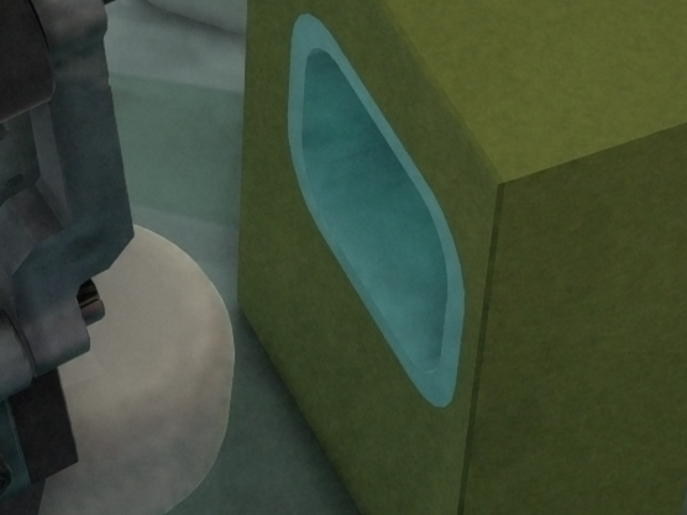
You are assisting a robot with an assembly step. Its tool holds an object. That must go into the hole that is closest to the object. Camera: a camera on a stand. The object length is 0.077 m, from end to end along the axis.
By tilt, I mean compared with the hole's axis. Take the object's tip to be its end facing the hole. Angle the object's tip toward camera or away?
toward

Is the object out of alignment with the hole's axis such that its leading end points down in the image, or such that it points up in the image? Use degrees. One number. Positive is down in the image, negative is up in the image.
-1.2

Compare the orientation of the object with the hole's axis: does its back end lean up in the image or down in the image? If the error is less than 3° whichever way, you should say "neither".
neither

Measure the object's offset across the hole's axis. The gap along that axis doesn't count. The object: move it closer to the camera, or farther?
Farther

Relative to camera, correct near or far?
Far

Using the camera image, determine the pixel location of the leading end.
(213, 325)

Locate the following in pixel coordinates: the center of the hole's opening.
(372, 210)

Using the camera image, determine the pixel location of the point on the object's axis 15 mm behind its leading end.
(101, 366)

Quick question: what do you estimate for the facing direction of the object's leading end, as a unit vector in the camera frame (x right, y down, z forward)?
[0.84, -0.32, 0.43]

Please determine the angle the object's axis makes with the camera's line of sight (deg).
69.7°

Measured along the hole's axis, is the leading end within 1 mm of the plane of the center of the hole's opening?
No

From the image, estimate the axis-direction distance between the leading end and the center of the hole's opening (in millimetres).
33 mm

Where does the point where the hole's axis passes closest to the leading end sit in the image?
(138, 287)

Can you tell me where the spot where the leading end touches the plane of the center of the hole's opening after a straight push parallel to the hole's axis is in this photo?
(458, 243)
